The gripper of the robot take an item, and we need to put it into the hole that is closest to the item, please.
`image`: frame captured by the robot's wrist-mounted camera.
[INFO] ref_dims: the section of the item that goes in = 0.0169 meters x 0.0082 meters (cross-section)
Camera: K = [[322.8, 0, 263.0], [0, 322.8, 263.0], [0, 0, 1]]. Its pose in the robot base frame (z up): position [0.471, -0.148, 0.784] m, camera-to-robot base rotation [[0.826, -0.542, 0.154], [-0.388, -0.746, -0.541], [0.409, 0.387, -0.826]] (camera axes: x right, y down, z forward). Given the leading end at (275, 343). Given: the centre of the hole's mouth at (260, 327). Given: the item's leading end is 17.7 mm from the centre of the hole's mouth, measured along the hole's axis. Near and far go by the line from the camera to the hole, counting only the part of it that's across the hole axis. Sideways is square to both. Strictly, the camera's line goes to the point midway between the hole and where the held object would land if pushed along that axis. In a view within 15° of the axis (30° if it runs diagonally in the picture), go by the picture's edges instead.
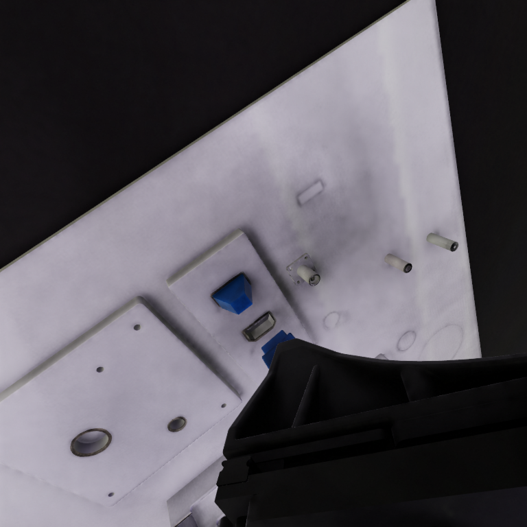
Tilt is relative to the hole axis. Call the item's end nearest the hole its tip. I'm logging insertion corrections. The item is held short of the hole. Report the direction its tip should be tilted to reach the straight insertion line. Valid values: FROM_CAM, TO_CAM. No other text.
TO_CAM
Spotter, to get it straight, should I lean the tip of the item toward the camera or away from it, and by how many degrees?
Toward the camera, 13°
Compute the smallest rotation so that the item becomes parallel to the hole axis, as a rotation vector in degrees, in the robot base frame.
[13, 1, 0]
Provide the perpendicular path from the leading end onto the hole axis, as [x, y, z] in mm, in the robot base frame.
[-1.8, 0.6, 0.0]
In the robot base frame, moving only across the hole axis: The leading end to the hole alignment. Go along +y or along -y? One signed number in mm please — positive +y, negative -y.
0.6
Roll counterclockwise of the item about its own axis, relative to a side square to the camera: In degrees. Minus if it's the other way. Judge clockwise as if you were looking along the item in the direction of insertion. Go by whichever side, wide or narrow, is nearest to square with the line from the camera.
4
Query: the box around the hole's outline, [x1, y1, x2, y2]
[245, 313, 274, 339]
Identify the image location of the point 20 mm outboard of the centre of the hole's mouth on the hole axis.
(274, 346)
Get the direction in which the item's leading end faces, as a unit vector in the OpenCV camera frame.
[-0.30, -0.22, 0.93]
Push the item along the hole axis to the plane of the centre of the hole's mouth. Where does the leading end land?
(263, 326)
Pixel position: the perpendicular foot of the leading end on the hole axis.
(272, 344)
